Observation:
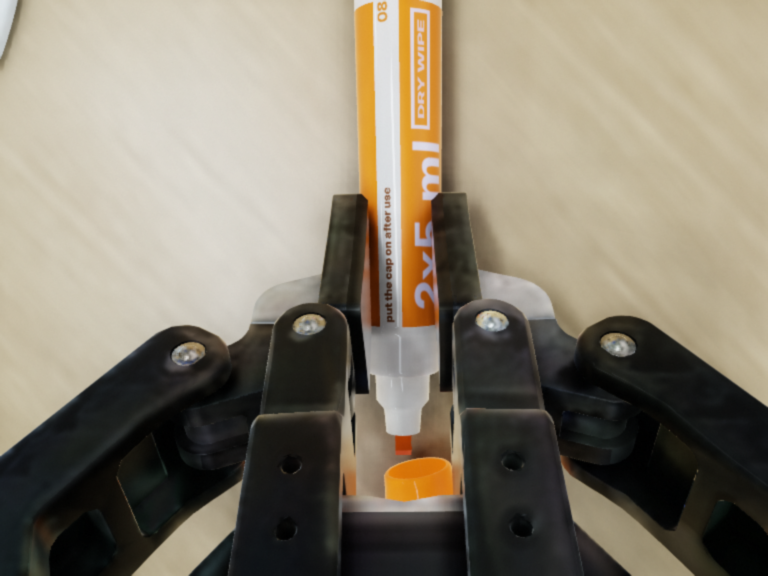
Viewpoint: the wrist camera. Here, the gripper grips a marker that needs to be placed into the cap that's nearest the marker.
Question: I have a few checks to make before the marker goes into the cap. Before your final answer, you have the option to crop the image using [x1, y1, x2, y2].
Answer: [320, 330, 530, 540]
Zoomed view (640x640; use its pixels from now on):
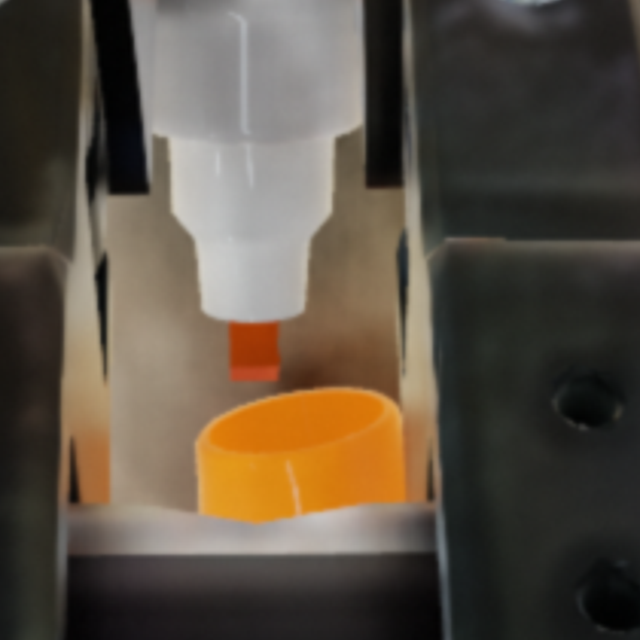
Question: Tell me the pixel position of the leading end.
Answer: (254, 387)
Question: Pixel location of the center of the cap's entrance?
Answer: (296, 421)
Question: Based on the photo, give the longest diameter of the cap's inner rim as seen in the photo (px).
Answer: 176
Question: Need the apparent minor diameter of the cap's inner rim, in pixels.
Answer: 55
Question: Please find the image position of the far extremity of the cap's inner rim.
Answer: (291, 395)
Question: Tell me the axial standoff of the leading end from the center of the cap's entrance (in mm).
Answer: 4
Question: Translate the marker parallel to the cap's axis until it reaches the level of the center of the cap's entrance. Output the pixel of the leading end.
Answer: (263, 441)
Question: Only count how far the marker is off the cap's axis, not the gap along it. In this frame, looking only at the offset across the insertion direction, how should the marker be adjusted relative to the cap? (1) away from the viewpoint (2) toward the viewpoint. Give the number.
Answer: 1
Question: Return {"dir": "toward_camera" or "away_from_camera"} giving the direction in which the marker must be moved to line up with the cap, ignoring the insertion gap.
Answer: {"dir": "away_from_camera"}
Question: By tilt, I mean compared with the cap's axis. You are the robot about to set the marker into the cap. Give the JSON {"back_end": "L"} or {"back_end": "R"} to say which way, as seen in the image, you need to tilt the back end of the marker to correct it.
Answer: {"back_end": "L"}
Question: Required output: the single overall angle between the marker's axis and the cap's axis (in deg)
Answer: 9.3
